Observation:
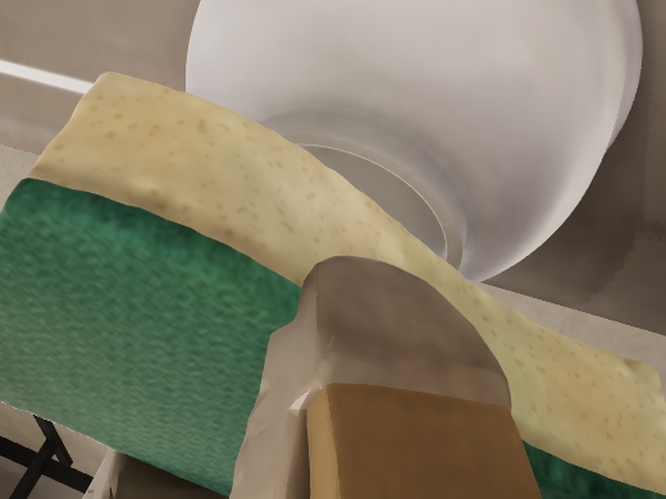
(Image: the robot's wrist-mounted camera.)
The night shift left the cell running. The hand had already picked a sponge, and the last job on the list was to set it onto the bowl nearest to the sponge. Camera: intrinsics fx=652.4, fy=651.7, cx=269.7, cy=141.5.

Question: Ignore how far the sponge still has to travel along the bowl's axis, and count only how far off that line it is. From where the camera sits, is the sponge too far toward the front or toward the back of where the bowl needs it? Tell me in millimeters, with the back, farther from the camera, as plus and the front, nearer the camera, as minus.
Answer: -4.1 mm
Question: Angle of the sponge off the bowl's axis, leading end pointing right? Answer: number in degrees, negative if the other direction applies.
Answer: -9
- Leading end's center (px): [296, 301]
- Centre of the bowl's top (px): [330, 231]
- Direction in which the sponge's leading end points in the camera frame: [0.22, -0.67, 0.71]
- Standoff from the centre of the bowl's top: 23.1 mm
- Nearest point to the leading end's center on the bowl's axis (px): [296, 313]
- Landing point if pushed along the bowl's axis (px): [330, 219]
